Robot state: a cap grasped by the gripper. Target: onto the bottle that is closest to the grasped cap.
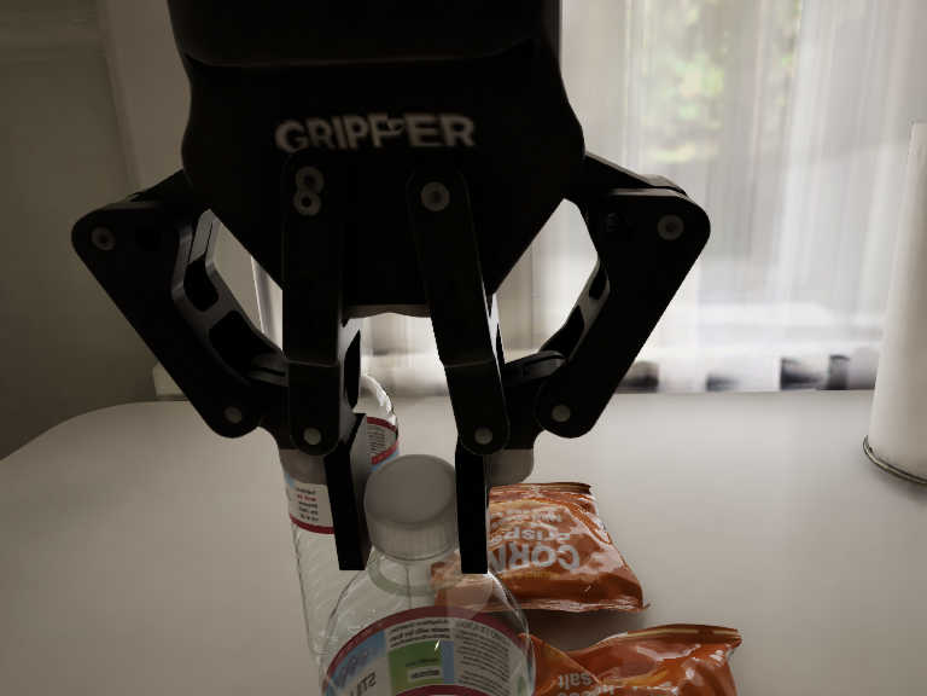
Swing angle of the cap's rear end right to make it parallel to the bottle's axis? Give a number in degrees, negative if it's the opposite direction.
+2
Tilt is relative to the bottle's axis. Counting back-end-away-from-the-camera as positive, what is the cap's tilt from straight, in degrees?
-19 degrees
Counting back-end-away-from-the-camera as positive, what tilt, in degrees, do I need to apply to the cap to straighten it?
19 degrees
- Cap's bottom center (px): [418, 523]
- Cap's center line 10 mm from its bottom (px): [415, 499]
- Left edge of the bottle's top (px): [367, 564]
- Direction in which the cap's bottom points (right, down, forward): [0.05, 0.80, 0.60]
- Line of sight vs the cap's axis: 39 degrees
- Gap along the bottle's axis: 11.7 mm
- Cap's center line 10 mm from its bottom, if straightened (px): [415, 491]
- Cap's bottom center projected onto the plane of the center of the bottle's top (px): [421, 558]
